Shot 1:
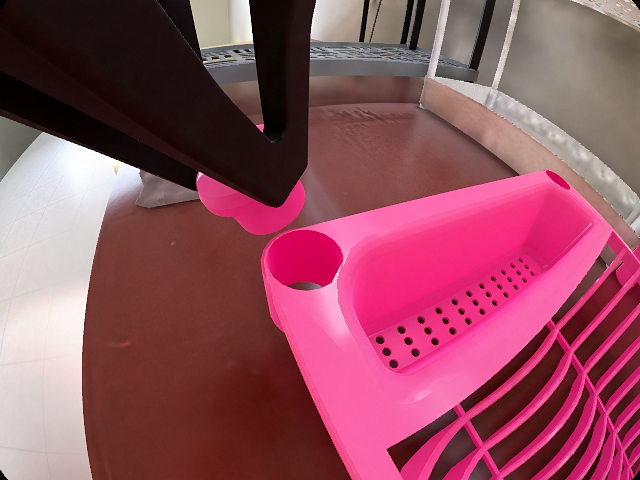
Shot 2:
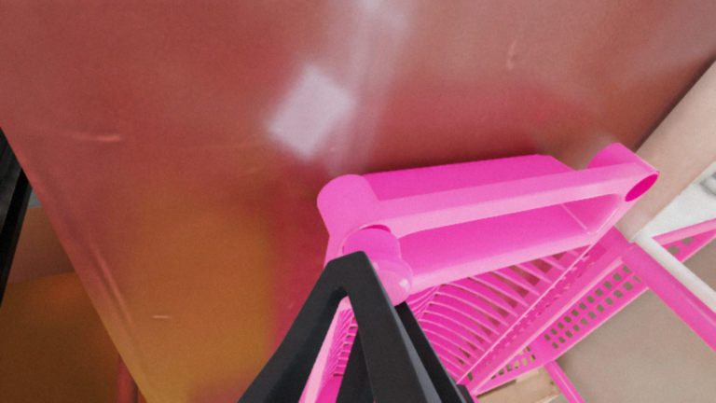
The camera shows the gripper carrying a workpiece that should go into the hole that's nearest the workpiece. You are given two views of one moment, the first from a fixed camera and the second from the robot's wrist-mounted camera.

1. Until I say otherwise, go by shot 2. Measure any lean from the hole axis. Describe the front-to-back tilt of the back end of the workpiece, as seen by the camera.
Leaning toward the camera

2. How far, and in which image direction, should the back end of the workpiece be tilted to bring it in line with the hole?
20° to the right

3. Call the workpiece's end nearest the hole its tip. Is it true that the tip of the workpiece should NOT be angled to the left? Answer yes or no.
no

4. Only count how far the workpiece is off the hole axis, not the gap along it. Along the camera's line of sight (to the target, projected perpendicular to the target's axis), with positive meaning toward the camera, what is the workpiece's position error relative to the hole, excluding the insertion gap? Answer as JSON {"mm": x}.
{"mm": 15}
